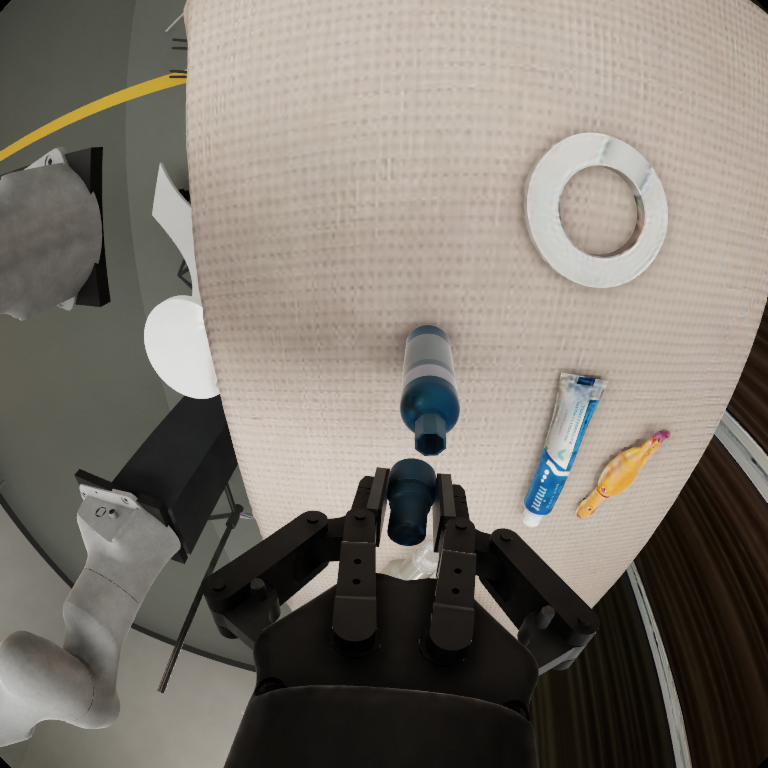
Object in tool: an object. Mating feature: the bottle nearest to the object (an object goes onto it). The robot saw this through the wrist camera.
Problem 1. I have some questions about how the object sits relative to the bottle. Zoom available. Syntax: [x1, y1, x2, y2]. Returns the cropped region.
[320, 400, 500, 580]
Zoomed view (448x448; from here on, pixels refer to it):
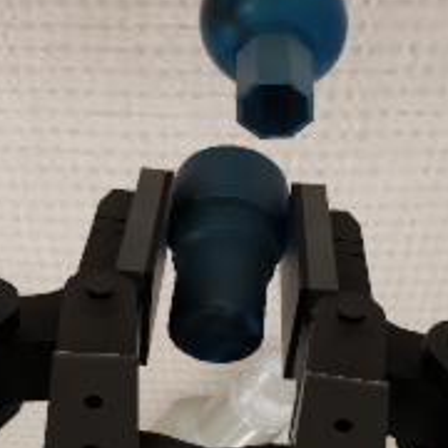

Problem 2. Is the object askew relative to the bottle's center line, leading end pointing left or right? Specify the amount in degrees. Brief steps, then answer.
Leading end at (231, 187)
30 mm back along its center line: (224, 291)
If it were straight, that would be at (227, 297)
The difference has a component of 2.5 px left
At about 5.32 px/mm, that's 2.5 / 5.32 = 0.5 mm
Its back end leans asin(0.5 / 30) = 1° that way, so its leading end points right
=> right, 1°

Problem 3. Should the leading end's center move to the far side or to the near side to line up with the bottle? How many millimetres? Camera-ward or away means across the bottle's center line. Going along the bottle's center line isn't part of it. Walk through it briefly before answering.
Leading end at (231, 187), bottle at (275, 109)
Gap along the axis ≈ 20.2 mm
Pushed straight on, it lands at (234, 125)
Its miss has a component of 15.6 px to the far side
Scale that way ≈ 3.33 px/mm
Offset = 15.6 / 3.33 = 4.7 mm
=> near side, 4.7 mm

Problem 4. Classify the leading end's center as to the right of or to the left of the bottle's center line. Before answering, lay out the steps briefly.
Leading end at (231, 187), bottle at (275, 109)
Gap along the axis ≈ 20.2 mm
Pushed straight on, it lands at (234, 125)
Its miss has a component of 40.9 px left
Scale that way ≈ 4.39 px/mm
Offset = 40.9 / 4.39 = 9.3 mm
=> left

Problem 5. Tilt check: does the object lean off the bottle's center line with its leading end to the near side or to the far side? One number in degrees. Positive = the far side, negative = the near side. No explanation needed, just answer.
3

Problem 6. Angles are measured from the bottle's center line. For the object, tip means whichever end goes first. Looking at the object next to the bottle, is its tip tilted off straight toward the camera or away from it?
Its tip is tilted off away from the camera.
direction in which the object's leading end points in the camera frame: [0.11, -0.46, 0.88]
